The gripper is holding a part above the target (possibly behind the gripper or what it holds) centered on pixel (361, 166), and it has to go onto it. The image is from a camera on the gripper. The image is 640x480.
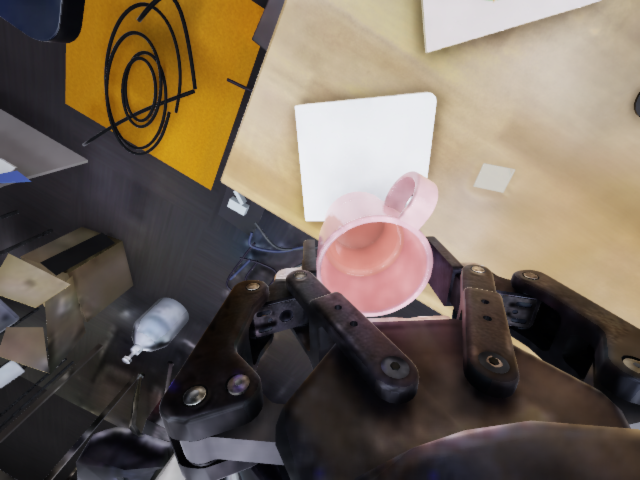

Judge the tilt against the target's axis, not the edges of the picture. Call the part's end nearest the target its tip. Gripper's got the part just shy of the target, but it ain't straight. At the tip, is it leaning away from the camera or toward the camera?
Away
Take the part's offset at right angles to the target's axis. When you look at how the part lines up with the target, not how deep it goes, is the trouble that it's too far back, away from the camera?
Yes
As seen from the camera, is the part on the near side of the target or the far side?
far
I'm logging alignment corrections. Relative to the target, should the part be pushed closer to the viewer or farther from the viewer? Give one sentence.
It should be pushed closer to the viewer.
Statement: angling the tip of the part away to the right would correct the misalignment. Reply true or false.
true
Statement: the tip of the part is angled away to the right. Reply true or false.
false
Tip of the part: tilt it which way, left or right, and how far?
13° to the right
